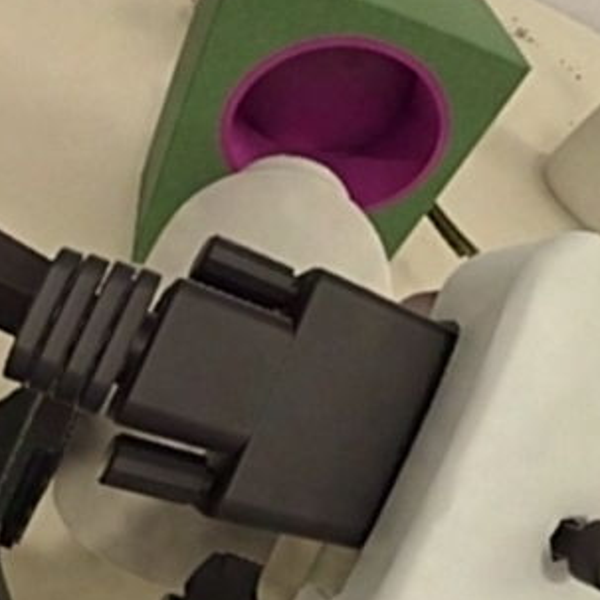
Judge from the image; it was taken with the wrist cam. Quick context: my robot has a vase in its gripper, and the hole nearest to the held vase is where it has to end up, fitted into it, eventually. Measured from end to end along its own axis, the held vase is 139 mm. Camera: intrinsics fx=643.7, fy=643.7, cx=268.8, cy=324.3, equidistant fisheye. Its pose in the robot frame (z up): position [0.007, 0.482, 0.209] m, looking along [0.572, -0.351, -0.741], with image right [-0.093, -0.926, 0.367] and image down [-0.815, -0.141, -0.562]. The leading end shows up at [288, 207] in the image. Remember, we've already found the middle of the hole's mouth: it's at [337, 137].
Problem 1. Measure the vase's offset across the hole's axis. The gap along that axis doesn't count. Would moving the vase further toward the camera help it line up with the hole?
Yes
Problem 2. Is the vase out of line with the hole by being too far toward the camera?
No
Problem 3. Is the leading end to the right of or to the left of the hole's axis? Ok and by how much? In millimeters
Left, 21.7 mm
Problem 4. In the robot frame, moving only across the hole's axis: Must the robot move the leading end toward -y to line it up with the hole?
Yes
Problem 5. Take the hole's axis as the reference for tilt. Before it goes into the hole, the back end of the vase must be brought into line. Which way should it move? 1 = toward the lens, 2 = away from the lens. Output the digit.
2
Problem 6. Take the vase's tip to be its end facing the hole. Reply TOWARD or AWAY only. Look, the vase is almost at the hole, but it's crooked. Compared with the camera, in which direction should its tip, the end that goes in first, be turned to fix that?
TOWARD
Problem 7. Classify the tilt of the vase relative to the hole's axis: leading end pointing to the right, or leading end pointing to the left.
Right
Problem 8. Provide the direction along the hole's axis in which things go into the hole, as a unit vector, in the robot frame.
[1.00, -0.04, 0.00]
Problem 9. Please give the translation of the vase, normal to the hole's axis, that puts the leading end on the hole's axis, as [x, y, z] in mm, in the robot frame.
[-0.3, -6.9, 30.4]
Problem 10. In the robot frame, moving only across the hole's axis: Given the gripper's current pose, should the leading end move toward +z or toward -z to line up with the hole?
+z
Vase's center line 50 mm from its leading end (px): [267, 296]
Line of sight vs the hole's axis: 38°
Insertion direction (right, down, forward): [-0.06, -0.81, 0.58]
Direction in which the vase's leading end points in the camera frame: [0.16, -0.70, 0.69]
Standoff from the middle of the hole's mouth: 9.1 mm
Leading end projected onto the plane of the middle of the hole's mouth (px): [287, 191]
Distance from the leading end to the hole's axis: 31.2 mm
